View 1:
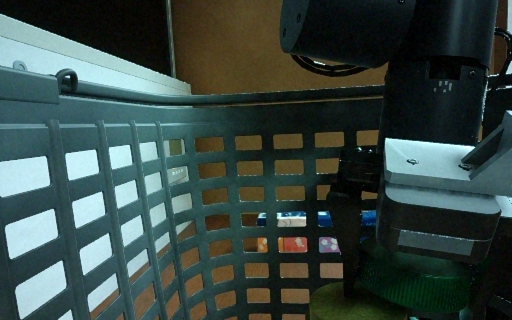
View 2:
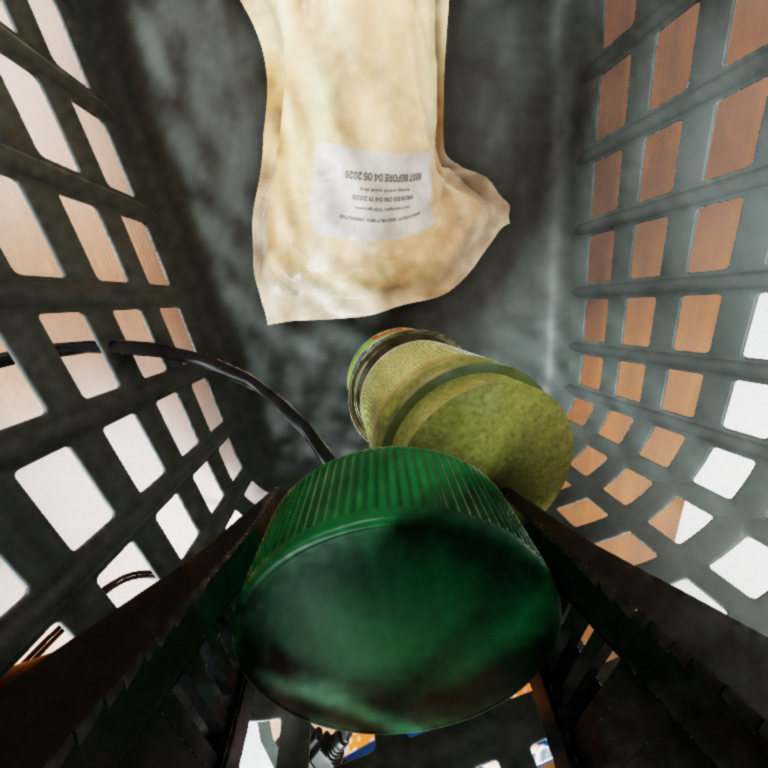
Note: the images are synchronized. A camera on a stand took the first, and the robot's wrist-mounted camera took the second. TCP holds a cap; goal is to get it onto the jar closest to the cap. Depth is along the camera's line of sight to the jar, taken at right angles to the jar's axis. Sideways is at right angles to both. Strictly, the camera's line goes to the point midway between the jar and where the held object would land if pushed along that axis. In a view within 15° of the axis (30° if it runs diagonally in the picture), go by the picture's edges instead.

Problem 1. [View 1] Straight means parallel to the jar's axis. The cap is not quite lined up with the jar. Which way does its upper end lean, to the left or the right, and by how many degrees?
To the right, 8°
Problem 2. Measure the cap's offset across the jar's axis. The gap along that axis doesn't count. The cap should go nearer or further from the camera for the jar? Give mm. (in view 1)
Nearer, 16 mm.
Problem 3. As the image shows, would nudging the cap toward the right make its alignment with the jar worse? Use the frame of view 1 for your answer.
Yes
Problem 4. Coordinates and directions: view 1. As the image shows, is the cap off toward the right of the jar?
Yes
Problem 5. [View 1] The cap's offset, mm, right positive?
31 mm
